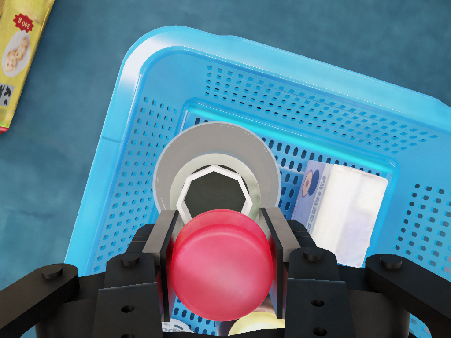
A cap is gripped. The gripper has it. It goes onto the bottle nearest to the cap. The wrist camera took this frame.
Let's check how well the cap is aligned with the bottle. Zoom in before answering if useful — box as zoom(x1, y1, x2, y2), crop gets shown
zoom(120, 98, 360, 338)
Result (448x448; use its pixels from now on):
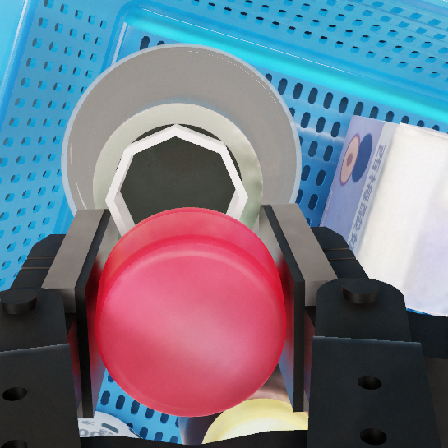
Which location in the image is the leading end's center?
(190, 294)
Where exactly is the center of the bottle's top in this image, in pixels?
(176, 198)
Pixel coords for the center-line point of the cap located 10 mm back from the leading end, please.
(190, 317)
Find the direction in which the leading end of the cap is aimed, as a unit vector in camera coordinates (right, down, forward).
[-0.02, -0.17, 0.99]
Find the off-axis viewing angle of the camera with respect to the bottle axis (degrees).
8 degrees
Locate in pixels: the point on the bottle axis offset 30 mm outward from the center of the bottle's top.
(172, 229)
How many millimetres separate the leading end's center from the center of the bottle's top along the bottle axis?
Can't tell exactly when looking along the axis: probably 1 to 16 mm. A look from the side would help.
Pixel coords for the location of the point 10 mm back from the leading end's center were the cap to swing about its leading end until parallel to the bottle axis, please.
(189, 311)
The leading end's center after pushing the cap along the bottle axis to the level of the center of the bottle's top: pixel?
(190, 283)
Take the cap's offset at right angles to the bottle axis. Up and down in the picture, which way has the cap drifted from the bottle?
Down
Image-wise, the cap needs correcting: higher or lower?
Higher
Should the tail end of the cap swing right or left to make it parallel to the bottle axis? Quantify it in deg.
Left, 1 degree
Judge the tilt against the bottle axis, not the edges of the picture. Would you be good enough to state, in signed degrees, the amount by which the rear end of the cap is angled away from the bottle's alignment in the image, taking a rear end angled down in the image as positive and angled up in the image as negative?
+6°
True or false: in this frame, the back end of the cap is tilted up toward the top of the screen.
False
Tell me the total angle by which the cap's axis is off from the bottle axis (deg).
6 degrees
